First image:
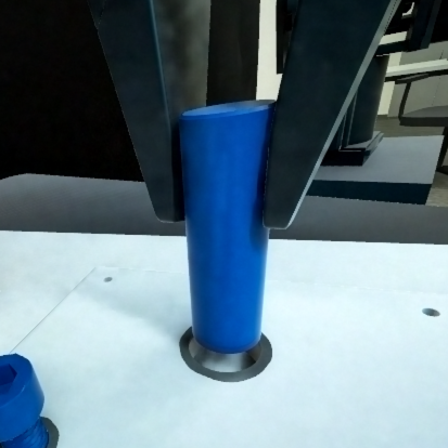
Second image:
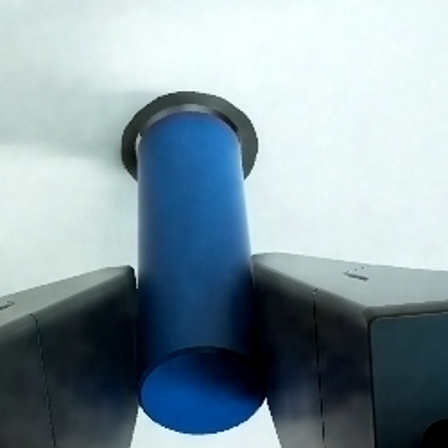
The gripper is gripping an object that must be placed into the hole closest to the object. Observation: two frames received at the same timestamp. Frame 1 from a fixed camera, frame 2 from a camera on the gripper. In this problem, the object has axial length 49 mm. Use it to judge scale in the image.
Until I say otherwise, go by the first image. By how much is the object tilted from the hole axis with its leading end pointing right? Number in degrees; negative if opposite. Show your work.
Leading end at (225, 331)
30 mm back along its center line: (225, 217)
If it were straight, that would be at (225, 216)
The difference has a component of 0.7 px right
At about 5.28 px/mm, that's 0.7 / 5.28 = 0.1 mm
Its tail end leans asin(0.1 / 30) = 0° that way
Answer: 0
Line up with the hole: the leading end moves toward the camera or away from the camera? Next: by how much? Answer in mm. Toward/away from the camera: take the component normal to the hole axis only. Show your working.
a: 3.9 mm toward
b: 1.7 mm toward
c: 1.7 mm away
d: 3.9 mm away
The first image: leading end at (225, 331), hole at (223, 345)
The second image: leading end at (188, 151), hole at (189, 148)
Let g be the gap along the axis, d the offset away from the first image's camera, and s the offset to the right in the first image
s ≈ 0.5 mm
In the first image it looks 3.4 mm out along the axis: 0.73 g + 0.69 d = 3.4
In the second image it looks 0.4 mm out along the axis: 0.6 g - 0.76 d - 0.26 s = 0.4
Solving: g = 3.0 mm, d = 1.7 mm
Answer: b
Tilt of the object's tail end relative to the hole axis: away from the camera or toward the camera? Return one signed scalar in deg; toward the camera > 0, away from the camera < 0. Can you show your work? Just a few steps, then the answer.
If it were straight, the object would be seen about 49° from end-on
It's seen about 48° from end-on
Its tail end leans 49 - 48 = 1° toward the camera, so its leading end points away from the camera
Answer: 1
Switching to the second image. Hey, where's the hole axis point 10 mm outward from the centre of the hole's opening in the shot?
(190, 187)
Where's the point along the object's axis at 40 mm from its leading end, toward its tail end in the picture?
(198, 339)
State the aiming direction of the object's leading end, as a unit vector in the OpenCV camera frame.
[-0.04, -0.58, 0.82]
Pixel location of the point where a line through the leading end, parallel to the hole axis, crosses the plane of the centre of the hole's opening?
(188, 139)
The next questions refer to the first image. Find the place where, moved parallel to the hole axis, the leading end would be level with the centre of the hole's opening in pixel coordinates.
(225, 341)
